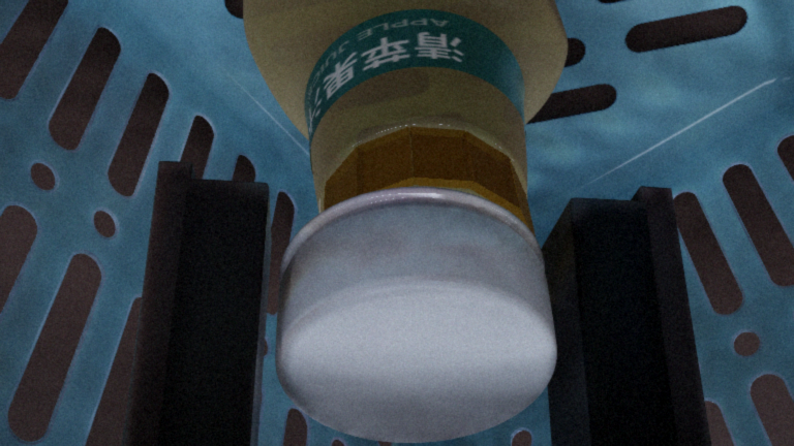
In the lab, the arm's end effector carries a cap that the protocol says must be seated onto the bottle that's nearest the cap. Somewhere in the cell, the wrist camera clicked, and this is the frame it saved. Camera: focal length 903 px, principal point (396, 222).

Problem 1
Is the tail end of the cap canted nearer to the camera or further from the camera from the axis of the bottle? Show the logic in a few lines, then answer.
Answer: Leading end at (412, 278)
10 mm back along its center line: (414, 333)
If it were straight, that would be at (415, 328)
The difference has a component of 4.9 px further from the camera
At about 4.86 px/mm, that's 4.9 / 4.86 = 1.0 mm
Its tail end leans asin(1.0 / 10) = 6° that way, so its leading end points nearer to the camera
Answer: Further
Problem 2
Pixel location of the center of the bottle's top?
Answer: (427, 262)
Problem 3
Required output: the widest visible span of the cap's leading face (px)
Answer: 265
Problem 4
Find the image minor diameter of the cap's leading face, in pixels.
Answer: 170
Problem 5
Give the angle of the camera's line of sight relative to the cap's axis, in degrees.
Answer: 50
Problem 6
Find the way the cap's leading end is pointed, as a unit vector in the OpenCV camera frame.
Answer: [-0.03, -0.72, 0.69]
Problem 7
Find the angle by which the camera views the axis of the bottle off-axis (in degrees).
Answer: 43
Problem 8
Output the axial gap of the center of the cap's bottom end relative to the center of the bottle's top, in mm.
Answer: 3.2
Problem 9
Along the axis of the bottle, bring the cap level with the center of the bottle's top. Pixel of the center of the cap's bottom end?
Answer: (411, 263)
